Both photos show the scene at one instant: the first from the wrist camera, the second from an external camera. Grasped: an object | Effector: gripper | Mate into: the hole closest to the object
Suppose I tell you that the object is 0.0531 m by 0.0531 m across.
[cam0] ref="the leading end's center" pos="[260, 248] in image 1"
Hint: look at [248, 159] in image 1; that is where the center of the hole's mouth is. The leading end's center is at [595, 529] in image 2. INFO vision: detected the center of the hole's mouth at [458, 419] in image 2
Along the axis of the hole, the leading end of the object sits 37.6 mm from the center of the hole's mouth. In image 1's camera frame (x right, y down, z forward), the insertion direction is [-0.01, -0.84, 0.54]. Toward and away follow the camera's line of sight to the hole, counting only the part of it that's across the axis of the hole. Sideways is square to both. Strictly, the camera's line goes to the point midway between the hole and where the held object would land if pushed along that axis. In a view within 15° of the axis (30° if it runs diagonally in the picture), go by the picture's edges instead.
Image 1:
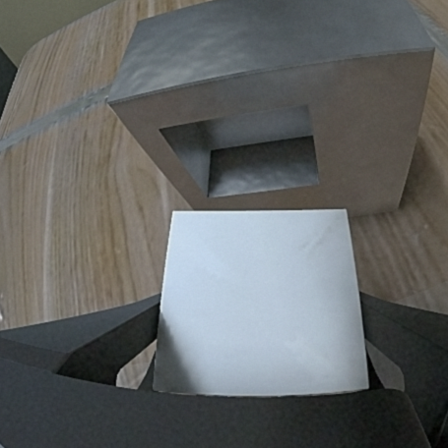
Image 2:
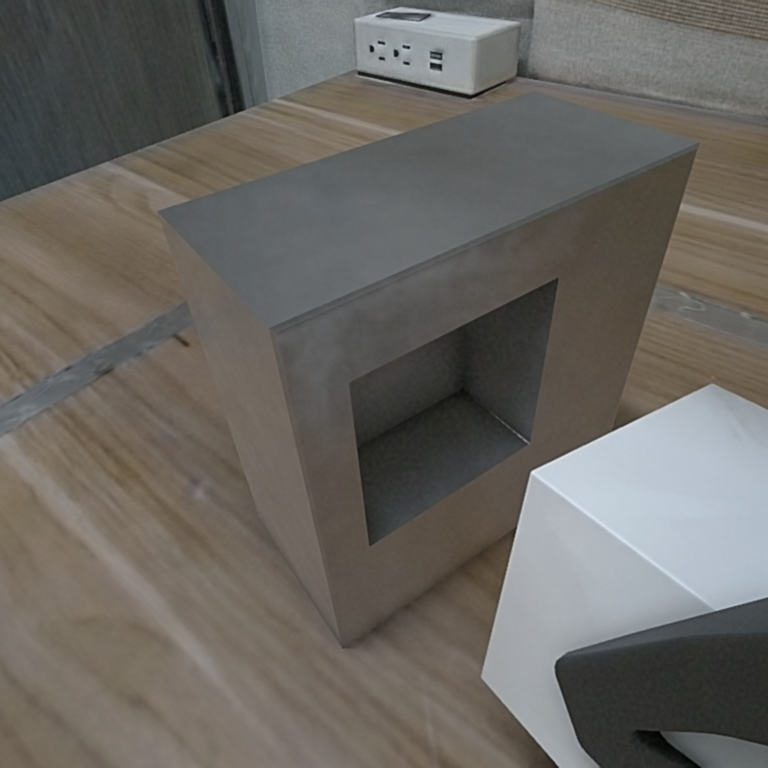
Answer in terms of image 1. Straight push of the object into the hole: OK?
Not yet. Swing the object's tail end 6 deg away from the camera, pivoting on its leading end. Roll it 12 deg counterclockwise, as seen from its tail end. Move the object 4.2 mm left and 2.2 mm toward the camera. Then push it straight in.
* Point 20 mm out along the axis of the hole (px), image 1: [248, 202]
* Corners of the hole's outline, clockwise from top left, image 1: [158, 129], [308, 103], [320, 184], [207, 197]
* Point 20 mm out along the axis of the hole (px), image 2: [520, 473]
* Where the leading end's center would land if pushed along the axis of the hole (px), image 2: [470, 421]
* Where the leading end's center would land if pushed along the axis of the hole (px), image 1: [258, 162]
